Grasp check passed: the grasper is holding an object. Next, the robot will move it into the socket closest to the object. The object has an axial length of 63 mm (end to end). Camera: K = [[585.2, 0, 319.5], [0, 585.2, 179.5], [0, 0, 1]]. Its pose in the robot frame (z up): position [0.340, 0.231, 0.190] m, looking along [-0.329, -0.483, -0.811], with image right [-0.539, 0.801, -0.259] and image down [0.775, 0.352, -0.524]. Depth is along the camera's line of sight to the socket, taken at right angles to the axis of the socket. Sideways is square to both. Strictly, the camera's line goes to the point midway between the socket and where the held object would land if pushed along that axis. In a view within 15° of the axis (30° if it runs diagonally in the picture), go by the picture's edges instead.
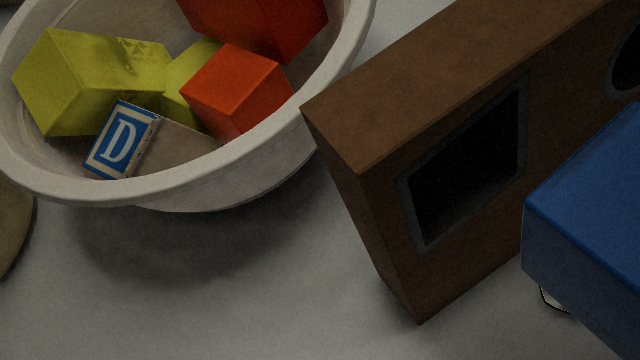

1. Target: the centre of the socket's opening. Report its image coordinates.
(467, 175)
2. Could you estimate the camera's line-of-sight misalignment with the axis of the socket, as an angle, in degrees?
64
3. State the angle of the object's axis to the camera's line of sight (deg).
73
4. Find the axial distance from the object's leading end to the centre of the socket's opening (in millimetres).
20.1
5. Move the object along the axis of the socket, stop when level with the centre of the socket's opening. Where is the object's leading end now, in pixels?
(503, 134)
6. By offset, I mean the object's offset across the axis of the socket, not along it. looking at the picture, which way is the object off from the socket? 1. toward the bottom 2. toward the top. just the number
2
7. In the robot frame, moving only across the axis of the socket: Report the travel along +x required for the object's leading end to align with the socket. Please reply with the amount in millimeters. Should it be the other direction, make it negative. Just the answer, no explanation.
10.0
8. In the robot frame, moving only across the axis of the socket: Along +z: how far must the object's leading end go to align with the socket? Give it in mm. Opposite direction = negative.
-6.3
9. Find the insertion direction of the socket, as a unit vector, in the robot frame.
[-0.41, -0.91, 0.00]
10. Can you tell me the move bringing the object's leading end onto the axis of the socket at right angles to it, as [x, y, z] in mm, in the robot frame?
[10.0, -4.5, -6.3]
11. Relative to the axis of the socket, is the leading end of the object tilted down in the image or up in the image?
Down
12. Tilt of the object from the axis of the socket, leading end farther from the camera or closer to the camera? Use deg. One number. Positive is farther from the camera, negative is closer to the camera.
-1
